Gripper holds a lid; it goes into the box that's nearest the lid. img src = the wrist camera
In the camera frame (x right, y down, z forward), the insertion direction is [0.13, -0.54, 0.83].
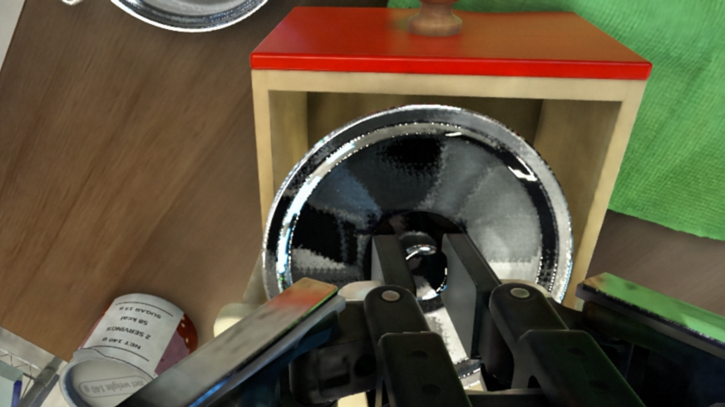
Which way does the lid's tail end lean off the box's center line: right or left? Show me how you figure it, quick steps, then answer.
Leading end at (415, 260)
10 mm back along its center line: (420, 271)
If it were straight, that would be at (415, 279)
The difference has a component of 5.5 px right
At about 3.32 px/mm, that's 5.5 / 3.32 = 1.7 mm
Its tail end leans asin(1.7 / 10) = 10° that way, so its leading end points left
Answer: Right

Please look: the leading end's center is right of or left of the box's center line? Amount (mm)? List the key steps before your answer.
Leading end at (415, 260), box at (420, 253)
Gap along the axis ≈ 14.4 mm
Pushed straight in, it lands at (414, 236)
Its miss has a component of 5.9 px left
Scale that way ≈ 2.93 px/mm
Offset = 5.9 / 2.93 = 2.0 mm
Answer: 2.0 mm left

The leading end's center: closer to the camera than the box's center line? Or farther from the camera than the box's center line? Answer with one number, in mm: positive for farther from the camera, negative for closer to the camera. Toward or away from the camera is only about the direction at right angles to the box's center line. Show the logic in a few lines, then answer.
Leading end at (415, 260), box at (420, 253)
Gap along the axis ≈ 14.4 mm
Pushed straight in, it lands at (414, 236)
Its miss has a component of 17.0 px closer to the camera
Scale that way ≈ 2.4 px/mm
Offset = 17.0 / 2.4 = 7.1 mm
Answer: -7.1

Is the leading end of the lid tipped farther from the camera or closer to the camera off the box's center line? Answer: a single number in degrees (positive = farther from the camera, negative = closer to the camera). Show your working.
Leading end at (415, 260)
10 mm back along its center line: (420, 271)
If it were straight, that would be at (415, 279)
The difference has a component of 6.6 px closer to the camera
At about 2.63 px/mm, that's 6.6 / 2.63 = 2.5 mm
Its tail end leans asin(2.5 / 10) = 14° that way, so its leading end points farther from the camera
Answer: 14

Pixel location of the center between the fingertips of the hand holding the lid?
(417, 264)

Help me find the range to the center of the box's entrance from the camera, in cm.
19.5 cm

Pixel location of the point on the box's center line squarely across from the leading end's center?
(422, 277)
